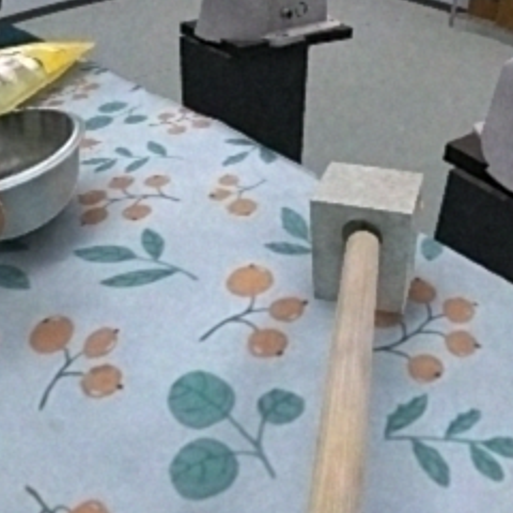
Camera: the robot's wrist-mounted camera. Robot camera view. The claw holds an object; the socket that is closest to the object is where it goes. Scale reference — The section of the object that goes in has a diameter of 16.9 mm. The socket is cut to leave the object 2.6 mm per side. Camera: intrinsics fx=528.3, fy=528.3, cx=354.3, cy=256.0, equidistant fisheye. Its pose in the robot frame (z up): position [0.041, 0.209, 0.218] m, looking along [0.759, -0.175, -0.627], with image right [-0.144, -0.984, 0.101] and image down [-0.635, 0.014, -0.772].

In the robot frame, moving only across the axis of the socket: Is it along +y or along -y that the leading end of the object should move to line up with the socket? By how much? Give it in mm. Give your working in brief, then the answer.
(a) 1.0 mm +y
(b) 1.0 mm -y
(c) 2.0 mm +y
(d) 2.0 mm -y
Move right ≈ -2.2 mm, along [-0.37, -0.91, -0.19]
Move to the far side ≈ 0.1 mm, along [0.07, 0.17, -0.98]
y: -2.2 × -0.91 + 0.1 × 0.17 = 2.0 mm
Answer: c

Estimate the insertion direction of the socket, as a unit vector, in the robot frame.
[0.93, -0.38, 0.00]

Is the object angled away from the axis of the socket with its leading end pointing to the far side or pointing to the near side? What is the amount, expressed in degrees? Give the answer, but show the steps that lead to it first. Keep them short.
If it were straight, the object would be seen about 38° from end-on
It's seen about 33° from end-on
Its back end leans 38 - 33 = 5° to the near side, so its leading end points to the far side
Answer: far side, 5°

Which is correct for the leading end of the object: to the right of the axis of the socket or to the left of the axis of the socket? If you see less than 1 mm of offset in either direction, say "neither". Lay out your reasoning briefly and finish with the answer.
Leading end at (363, 244), socket at (361, 236)
Gap along the axis ≈ 5.6 mm
Pushed straight in, it lands at (365, 238)
Its miss has a component of 4.1 px right
Scale that way ≈ 1.9 px/mm
Offset = 4.1 / 1.9 = 2.2 mm
Answer: right

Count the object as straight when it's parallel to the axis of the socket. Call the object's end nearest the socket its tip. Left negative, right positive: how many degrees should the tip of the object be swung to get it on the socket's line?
8°

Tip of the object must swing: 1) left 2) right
2

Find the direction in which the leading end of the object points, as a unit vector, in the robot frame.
[0.97, -0.22, -0.08]

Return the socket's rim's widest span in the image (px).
42 px

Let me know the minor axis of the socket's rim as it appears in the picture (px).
33 px

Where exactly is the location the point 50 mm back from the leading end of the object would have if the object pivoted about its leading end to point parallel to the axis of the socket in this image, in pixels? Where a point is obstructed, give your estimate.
(337, 309)
